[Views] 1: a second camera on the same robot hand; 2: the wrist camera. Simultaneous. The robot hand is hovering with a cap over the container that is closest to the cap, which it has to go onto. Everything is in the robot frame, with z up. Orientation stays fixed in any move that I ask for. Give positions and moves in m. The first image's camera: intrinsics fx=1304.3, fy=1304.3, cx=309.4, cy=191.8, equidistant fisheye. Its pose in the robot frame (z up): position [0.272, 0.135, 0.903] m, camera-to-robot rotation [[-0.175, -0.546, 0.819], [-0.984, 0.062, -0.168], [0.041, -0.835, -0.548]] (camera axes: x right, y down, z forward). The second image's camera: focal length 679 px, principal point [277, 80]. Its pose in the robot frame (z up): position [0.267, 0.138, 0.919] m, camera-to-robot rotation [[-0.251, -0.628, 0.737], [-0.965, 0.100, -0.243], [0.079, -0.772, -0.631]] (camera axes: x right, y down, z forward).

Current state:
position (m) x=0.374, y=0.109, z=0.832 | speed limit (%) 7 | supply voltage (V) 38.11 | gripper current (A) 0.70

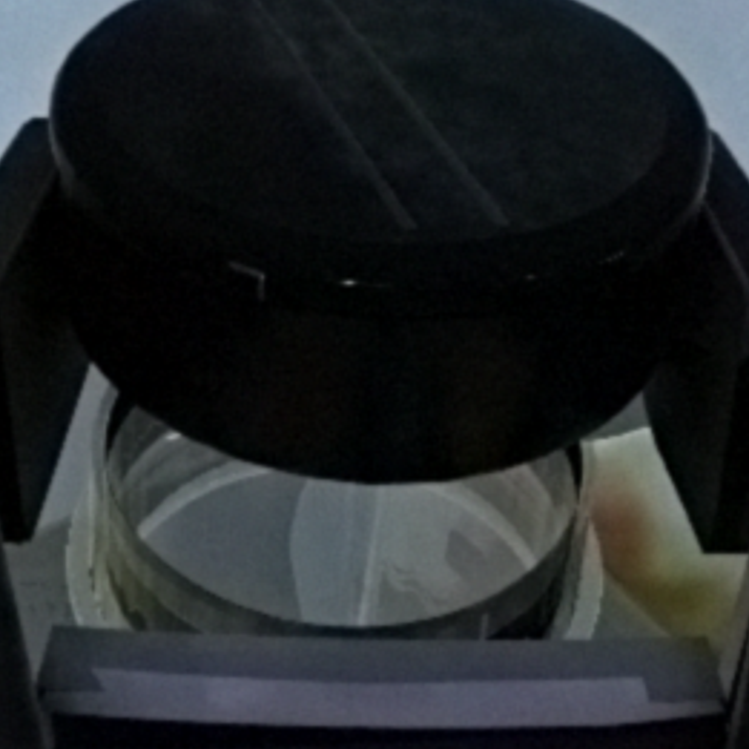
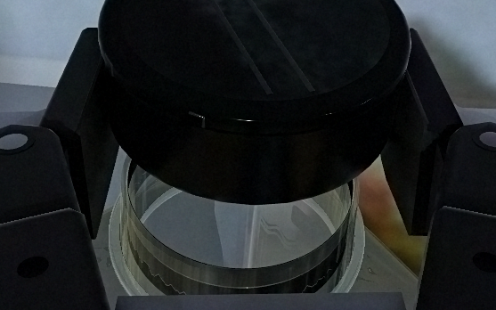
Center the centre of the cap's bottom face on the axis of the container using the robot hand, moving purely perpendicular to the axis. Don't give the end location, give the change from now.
x=-0.004, y=0.002, z=0.000
